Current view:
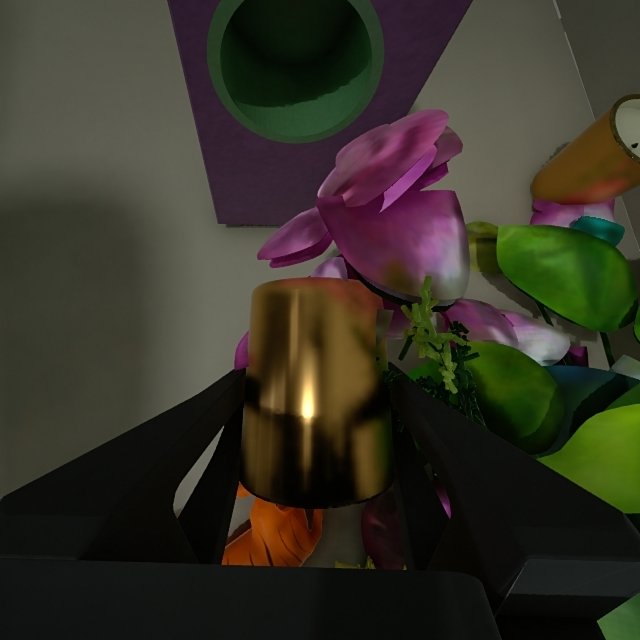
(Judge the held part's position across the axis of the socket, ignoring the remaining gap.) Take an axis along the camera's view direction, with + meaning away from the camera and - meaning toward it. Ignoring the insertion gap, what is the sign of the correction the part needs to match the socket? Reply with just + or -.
-

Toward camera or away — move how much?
19 mm toward the camera.

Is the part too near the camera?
No

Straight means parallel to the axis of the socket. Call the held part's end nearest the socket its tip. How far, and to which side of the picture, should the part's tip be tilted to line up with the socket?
5.6° to the left

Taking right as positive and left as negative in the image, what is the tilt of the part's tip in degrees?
5.6°

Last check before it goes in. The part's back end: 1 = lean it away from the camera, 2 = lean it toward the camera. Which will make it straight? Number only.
2

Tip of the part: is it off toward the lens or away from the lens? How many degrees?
Toward the lens, 5.5°

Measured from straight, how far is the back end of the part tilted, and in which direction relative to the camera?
5.5°, away from the camera
